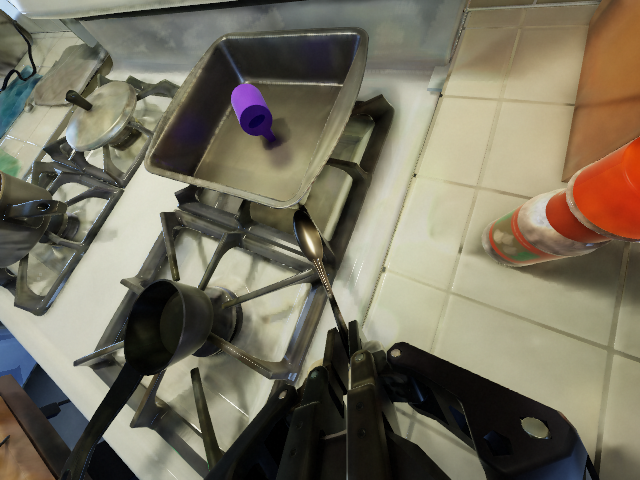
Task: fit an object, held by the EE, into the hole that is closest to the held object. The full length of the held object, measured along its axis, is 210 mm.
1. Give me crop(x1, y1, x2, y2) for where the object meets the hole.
crop(180, 50, 430, 300)
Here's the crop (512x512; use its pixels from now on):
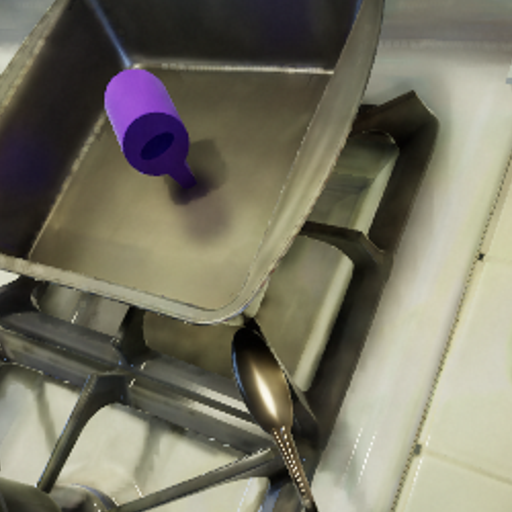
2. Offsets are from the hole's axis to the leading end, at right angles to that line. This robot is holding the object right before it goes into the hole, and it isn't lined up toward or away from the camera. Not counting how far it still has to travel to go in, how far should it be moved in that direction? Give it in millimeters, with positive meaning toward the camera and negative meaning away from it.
+10.9 mm
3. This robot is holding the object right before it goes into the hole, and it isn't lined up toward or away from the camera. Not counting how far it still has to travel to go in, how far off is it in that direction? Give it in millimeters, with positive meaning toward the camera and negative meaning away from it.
-10.9 mm
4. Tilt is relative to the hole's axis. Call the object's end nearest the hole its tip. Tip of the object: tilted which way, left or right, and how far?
2° to the right
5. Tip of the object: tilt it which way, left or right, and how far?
2° to the left
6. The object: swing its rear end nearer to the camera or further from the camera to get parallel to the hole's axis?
further
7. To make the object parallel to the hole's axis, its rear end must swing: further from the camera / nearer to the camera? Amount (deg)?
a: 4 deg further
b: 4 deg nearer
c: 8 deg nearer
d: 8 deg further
a
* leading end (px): [239, 328]
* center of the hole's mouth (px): [157, 146]
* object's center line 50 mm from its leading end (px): [276, 418]
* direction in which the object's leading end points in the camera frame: [-0.36, -0.84, 0.40]
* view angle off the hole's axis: 36 deg
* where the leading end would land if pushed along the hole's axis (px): [164, 162]
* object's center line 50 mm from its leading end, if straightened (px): [280, 419]
